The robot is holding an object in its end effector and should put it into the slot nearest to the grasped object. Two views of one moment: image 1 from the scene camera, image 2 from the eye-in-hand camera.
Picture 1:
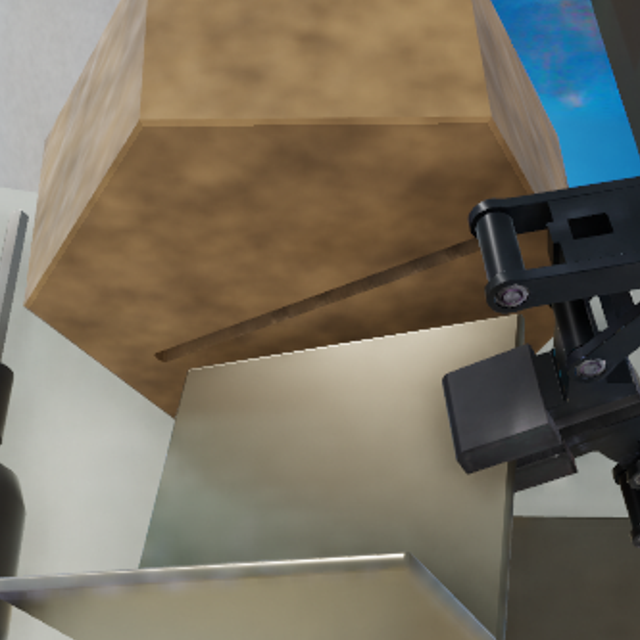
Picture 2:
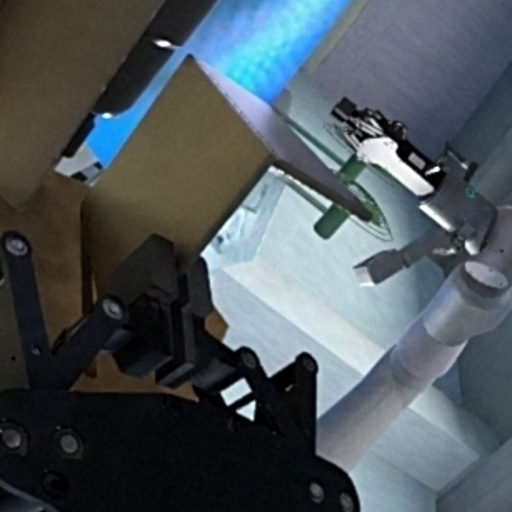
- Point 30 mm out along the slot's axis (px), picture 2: (132, 221)

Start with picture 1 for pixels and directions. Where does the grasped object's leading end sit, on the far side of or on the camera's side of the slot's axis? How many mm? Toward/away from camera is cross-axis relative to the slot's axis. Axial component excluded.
0.5 mm to the far side
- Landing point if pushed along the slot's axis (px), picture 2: (78, 288)
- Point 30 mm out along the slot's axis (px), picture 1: (315, 421)

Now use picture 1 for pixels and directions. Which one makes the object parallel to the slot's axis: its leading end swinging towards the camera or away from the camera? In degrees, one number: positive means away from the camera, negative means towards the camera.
1

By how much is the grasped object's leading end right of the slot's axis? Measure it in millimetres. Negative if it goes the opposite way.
6.6

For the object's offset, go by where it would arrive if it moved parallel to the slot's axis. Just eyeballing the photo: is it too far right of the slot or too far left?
It's too far right.
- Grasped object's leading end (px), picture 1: (343, 345)
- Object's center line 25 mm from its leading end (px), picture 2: (137, 211)
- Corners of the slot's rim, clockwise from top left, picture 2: (80, 200), (89, 204), (97, 379), (83, 376)
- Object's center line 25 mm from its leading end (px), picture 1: (326, 447)
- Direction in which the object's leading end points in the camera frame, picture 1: [0.15, -0.85, 0.50]
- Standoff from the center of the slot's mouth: 11.0 mm
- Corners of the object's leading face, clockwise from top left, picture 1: (189, 366), (517, 311), (522, 319), (196, 373)
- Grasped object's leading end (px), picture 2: (94, 268)
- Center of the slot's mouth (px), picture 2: (86, 278)

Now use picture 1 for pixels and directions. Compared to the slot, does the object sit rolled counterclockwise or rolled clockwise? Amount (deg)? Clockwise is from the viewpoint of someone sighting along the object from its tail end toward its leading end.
1° clockwise
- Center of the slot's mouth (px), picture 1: (310, 304)
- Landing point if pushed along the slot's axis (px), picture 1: (340, 303)

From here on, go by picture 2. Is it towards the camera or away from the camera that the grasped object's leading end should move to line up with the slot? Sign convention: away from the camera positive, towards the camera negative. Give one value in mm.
6.6
